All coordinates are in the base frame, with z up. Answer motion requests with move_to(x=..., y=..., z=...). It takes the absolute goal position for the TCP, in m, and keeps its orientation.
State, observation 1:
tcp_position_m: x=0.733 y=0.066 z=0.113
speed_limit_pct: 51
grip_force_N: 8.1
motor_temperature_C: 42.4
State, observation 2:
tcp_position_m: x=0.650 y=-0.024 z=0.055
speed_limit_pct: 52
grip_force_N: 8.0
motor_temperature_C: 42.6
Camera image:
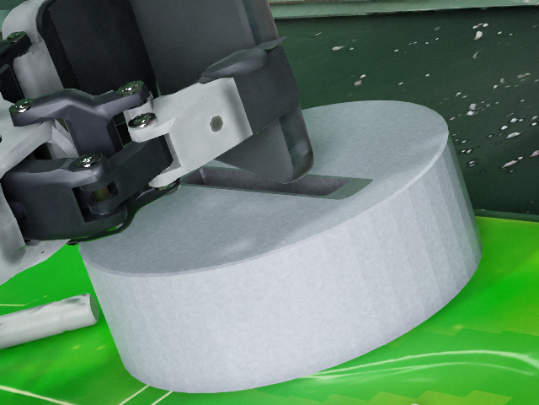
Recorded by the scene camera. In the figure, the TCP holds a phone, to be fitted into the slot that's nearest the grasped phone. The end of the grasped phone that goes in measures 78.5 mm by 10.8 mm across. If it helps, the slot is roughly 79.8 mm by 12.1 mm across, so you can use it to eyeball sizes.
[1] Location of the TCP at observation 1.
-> x=0.733 y=0.066 z=0.113
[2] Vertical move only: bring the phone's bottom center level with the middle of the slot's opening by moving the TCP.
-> move_to(x=0.650, y=-0.024, z=0.049)
